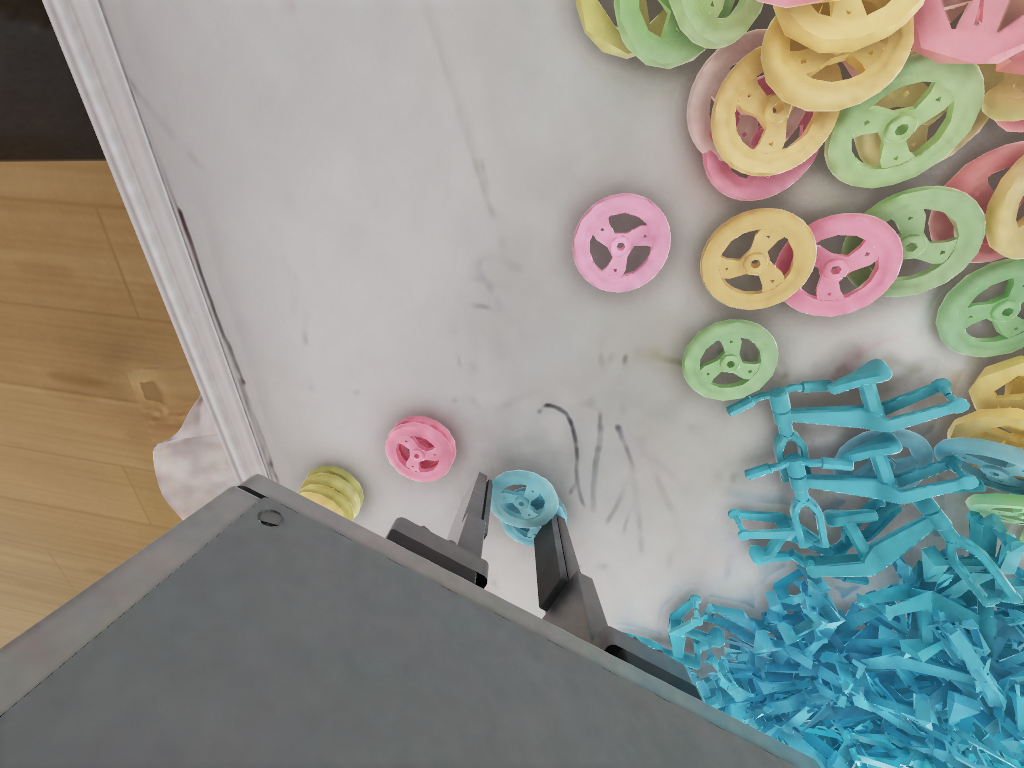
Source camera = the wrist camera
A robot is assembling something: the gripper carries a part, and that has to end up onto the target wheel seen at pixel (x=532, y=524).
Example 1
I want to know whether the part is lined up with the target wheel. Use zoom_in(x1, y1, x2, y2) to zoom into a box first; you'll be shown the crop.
zoom_in(450, 390, 630, 570)
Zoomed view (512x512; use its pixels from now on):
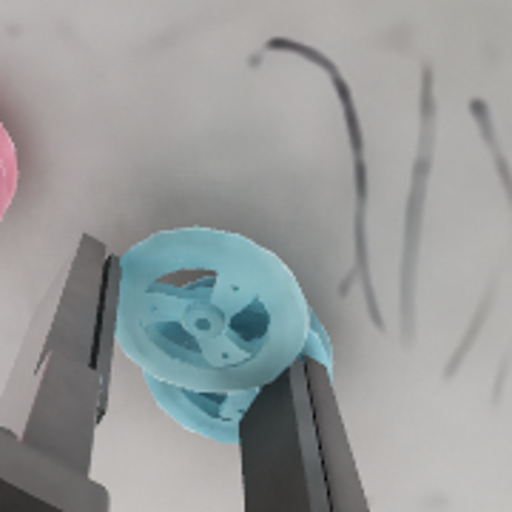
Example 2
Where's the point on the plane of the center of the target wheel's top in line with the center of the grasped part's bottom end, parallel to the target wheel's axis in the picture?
(209, 294)
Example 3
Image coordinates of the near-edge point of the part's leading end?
(222, 224)
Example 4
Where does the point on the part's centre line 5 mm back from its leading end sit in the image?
(202, 324)
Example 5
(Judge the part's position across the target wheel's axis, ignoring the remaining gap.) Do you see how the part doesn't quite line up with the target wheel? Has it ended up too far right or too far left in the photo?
It's ended up too far left.
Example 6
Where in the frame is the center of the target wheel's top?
(233, 382)
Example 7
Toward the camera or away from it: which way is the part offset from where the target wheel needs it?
Toward
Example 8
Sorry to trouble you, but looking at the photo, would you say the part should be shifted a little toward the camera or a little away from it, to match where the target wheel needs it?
away
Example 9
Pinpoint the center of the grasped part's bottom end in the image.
(207, 301)
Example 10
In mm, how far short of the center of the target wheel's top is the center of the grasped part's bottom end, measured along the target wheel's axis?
1.4 mm
